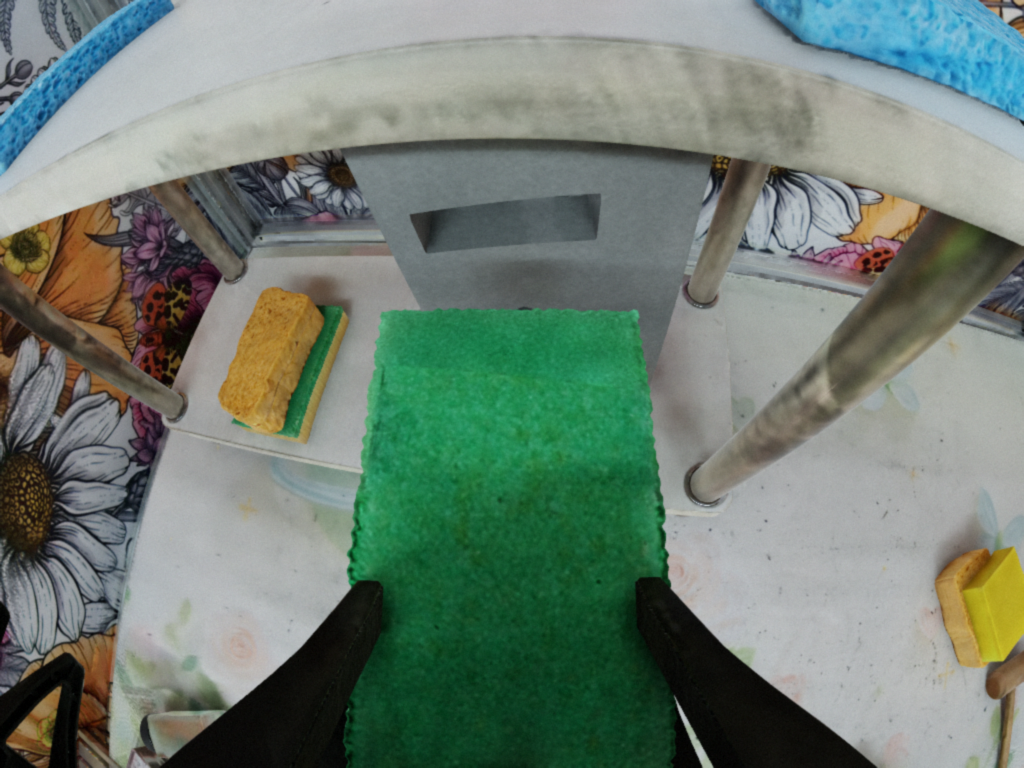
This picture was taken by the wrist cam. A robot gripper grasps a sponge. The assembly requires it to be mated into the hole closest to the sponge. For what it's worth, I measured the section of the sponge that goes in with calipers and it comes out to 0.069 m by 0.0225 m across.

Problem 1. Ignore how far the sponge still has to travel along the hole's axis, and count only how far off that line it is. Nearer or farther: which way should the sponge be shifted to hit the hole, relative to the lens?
Farther
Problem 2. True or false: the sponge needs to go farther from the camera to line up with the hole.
True
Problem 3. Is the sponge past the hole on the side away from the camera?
No
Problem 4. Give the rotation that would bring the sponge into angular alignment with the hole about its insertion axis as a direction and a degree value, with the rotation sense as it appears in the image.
anticlockwise 7 deg
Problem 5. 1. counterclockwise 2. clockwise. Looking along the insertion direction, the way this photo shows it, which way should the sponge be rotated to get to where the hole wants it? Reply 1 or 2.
1
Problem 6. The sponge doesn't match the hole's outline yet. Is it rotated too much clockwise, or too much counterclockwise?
It's rotated too much clockwise.
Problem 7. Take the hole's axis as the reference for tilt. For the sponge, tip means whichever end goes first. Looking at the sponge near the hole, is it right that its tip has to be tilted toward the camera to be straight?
Yes
